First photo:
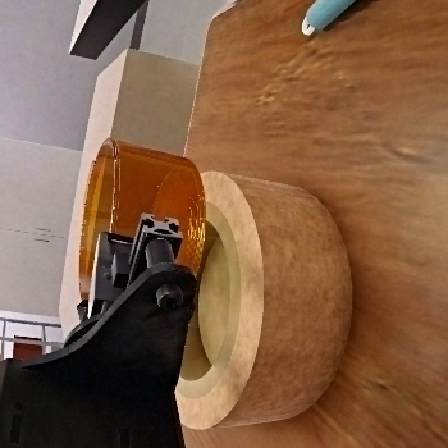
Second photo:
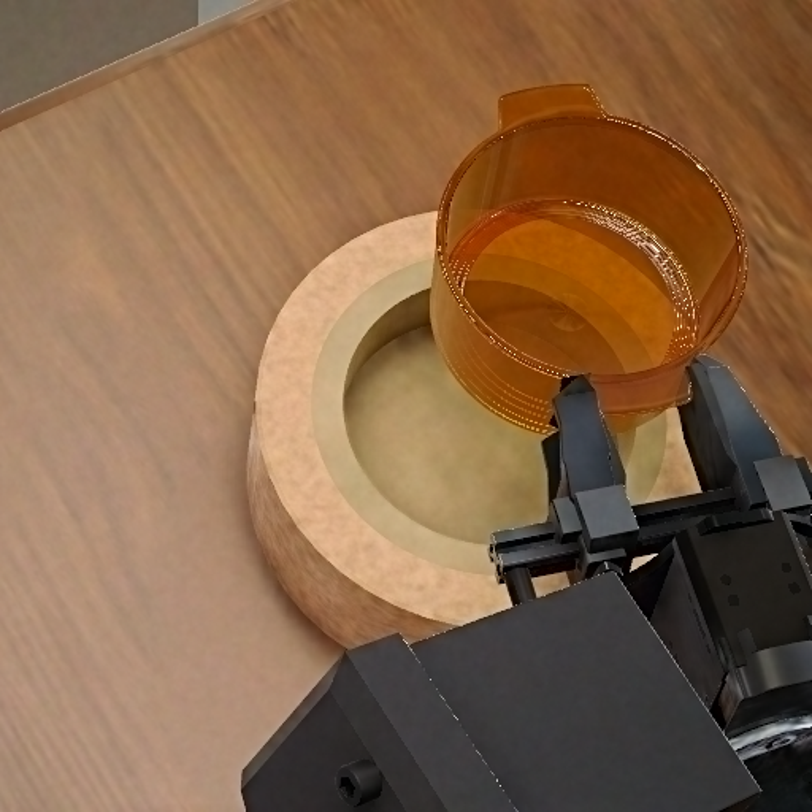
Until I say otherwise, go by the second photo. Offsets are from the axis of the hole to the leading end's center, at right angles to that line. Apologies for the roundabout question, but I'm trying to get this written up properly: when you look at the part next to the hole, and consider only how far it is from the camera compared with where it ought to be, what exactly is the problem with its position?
It's too far from the camera
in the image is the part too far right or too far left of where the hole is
too far right
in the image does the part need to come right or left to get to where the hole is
left
